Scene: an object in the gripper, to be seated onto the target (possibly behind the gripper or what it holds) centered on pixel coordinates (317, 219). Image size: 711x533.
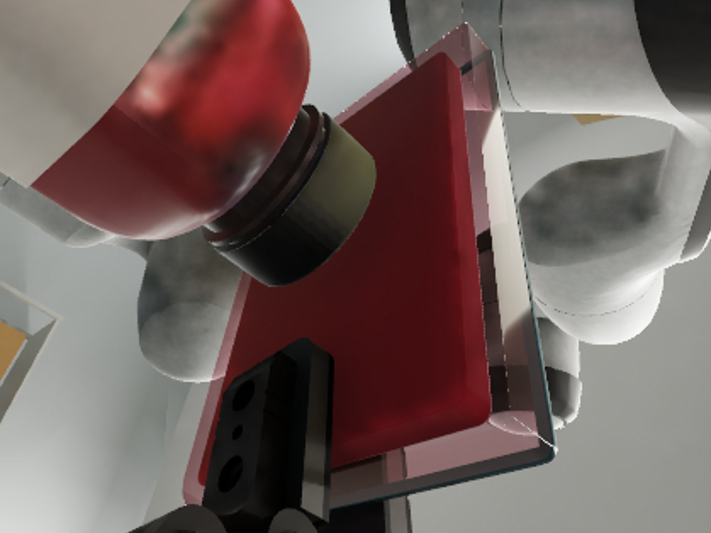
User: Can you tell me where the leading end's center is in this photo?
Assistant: (338, 235)

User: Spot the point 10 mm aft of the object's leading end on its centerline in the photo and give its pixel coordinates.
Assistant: (363, 256)

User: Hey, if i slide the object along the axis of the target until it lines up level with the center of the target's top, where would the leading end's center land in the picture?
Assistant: (319, 220)

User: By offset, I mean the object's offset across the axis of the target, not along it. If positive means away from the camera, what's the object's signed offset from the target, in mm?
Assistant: -1.7 mm

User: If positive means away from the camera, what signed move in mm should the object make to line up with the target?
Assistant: +1.7 mm
